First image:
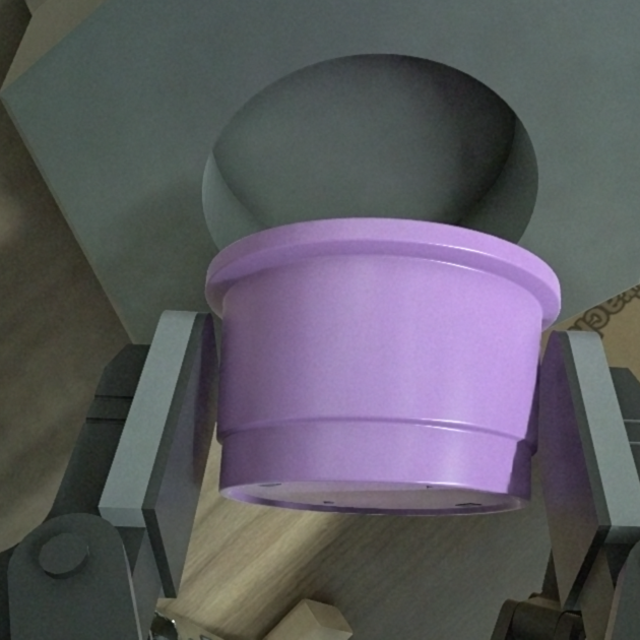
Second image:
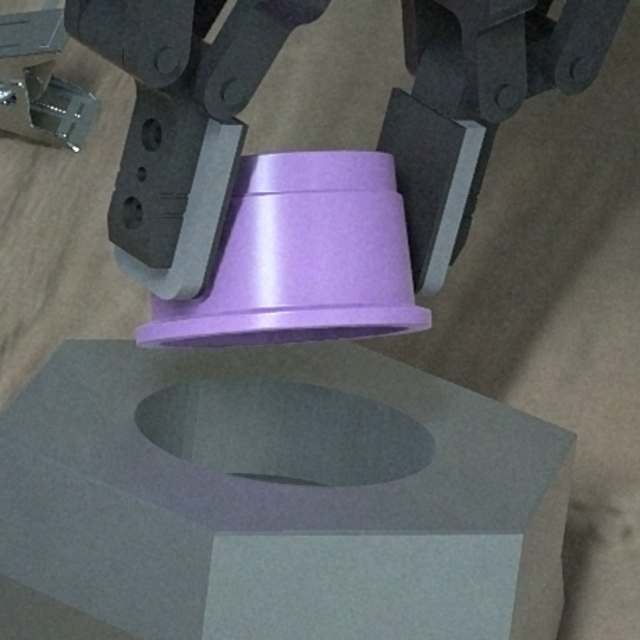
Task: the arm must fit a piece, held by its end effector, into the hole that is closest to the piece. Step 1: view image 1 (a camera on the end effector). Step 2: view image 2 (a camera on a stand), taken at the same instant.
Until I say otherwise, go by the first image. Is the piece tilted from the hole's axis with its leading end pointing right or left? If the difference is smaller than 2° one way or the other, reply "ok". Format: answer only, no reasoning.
Right
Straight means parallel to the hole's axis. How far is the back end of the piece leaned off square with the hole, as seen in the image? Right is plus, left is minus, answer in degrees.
-9°
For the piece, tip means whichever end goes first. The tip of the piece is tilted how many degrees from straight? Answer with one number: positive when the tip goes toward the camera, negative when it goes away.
+23°
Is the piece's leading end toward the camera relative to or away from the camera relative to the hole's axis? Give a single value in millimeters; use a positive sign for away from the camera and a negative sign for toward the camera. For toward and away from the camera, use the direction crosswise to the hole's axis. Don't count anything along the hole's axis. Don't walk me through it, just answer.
3.4
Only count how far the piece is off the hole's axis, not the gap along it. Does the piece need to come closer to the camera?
Yes.
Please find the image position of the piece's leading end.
[384, 293]
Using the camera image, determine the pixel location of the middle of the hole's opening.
[373, 206]
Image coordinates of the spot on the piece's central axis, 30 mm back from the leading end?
[376, 474]
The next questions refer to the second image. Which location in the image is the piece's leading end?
[284, 336]
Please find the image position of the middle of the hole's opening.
[285, 431]
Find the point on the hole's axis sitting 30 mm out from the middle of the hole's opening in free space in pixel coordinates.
[303, 287]
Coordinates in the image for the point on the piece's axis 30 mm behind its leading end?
[274, 184]
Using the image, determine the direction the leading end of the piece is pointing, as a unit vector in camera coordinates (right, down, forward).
[0.06, 1.00, -0.03]
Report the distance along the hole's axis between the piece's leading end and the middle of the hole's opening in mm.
18.7 mm
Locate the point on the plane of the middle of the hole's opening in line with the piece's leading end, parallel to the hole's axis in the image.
[273, 425]
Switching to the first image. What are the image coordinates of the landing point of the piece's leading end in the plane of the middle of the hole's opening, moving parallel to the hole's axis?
[375, 220]
